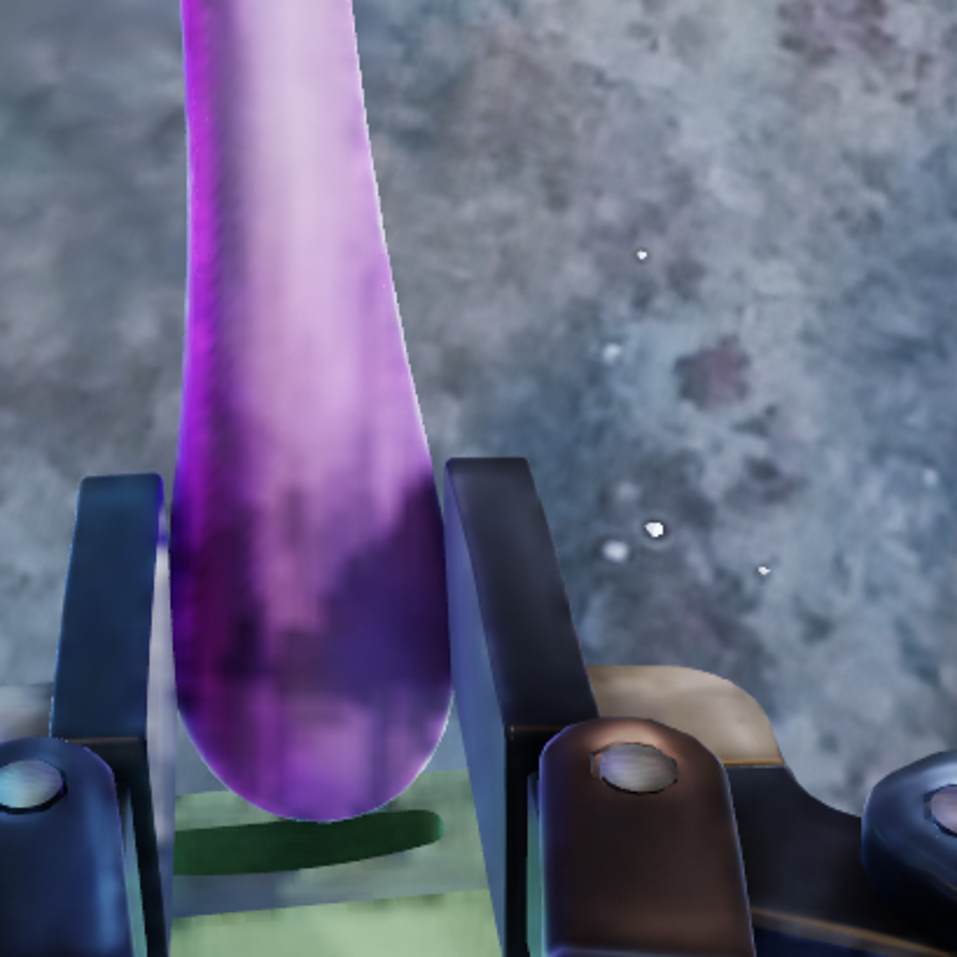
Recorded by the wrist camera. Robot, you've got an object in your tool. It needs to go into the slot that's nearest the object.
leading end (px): [331, 804]
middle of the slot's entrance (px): [280, 845]
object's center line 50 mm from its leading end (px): [281, 245]
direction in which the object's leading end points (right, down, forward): [0.11, 0.95, 0.28]
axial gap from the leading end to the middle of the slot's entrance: 4.9 mm
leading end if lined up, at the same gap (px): [276, 789]
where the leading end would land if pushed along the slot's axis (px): [336, 862]
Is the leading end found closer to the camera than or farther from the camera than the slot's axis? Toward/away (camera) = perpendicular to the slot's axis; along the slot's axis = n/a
closer
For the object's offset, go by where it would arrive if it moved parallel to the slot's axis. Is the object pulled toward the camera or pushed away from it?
pulled
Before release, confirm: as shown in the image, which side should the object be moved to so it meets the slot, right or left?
Left
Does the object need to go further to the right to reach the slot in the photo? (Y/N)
N
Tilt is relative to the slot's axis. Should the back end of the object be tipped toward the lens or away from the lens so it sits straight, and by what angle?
Away from the lens, 13°
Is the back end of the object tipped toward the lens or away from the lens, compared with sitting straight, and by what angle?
Toward the lens, 13°
